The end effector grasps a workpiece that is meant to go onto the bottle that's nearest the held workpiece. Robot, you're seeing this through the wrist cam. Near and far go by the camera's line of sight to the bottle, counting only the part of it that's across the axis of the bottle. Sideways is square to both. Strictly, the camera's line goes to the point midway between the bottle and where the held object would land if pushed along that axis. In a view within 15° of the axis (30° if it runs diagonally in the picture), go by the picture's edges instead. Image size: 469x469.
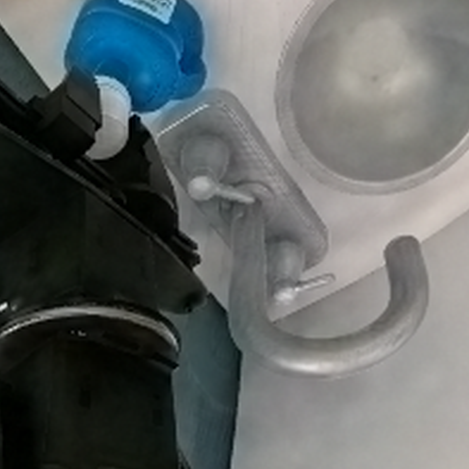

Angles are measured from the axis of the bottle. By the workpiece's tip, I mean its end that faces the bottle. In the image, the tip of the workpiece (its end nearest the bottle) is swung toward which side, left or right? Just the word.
left
